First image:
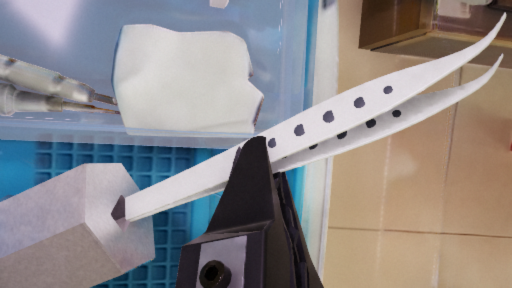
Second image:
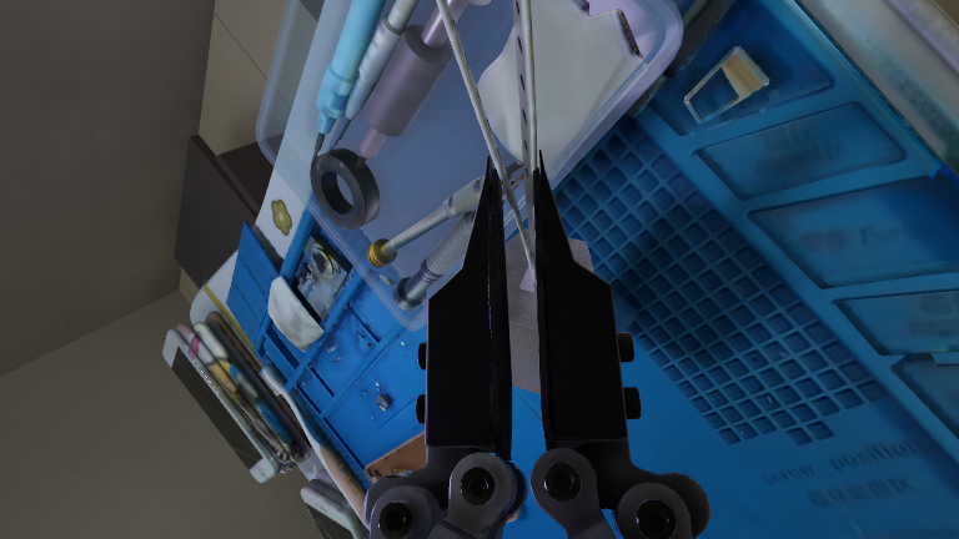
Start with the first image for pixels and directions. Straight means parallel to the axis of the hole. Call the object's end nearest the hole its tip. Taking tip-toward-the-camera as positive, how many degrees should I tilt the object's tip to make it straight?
4.4 degrees
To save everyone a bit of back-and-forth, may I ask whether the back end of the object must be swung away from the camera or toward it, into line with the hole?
Away
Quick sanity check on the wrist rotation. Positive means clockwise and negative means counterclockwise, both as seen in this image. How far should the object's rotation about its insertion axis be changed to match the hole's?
33.1°
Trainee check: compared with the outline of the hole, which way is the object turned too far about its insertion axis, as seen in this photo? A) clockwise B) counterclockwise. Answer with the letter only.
B
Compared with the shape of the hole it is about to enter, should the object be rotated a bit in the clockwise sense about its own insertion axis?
Yes
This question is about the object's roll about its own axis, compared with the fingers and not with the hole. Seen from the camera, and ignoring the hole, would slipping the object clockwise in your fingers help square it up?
Yes
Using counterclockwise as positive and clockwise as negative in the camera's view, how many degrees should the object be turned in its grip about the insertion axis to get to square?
-11.7°
